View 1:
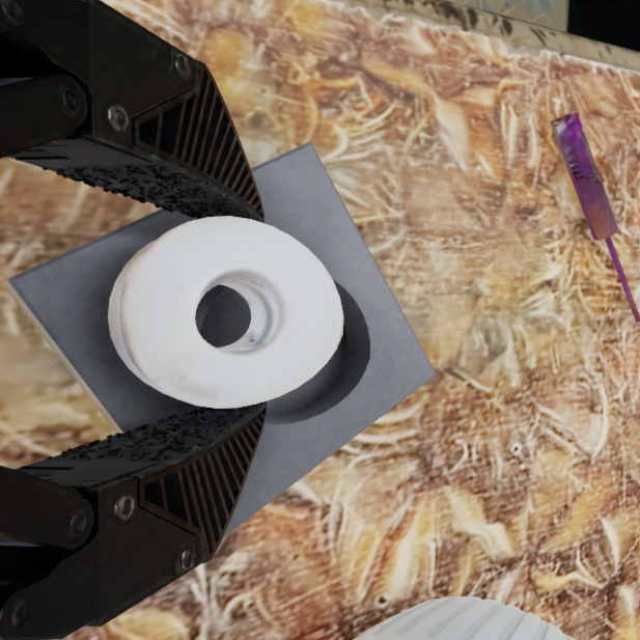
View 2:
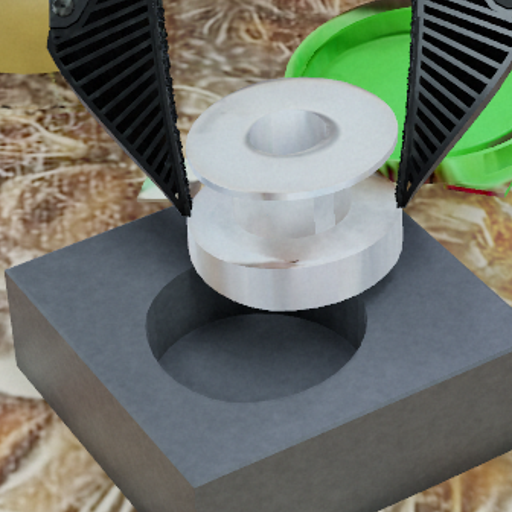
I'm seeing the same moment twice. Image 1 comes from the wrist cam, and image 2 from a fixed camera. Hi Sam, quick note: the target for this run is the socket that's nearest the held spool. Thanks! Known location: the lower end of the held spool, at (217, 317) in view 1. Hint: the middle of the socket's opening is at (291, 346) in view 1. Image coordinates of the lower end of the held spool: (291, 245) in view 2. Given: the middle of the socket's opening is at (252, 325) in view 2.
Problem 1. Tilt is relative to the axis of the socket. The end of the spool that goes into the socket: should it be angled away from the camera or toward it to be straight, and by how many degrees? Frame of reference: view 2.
Away from the camera, 4°

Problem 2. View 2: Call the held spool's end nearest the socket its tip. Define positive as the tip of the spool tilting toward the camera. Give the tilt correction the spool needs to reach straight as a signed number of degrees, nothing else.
-4

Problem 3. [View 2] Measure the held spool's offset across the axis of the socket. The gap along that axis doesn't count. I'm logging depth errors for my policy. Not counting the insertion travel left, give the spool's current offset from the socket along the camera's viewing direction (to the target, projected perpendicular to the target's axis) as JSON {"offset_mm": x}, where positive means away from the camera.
{"offset_mm": 23.3}

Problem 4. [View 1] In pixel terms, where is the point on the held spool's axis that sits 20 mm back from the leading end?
(232, 317)

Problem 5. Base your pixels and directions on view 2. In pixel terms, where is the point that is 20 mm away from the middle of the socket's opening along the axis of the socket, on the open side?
(248, 256)

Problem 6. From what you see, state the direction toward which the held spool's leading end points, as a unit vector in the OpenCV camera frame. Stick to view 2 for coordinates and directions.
[0.05, 0.83, 0.55]

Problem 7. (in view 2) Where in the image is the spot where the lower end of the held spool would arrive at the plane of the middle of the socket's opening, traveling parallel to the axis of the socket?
(292, 261)

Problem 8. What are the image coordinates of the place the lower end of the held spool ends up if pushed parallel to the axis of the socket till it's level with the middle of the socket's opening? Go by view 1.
(212, 317)
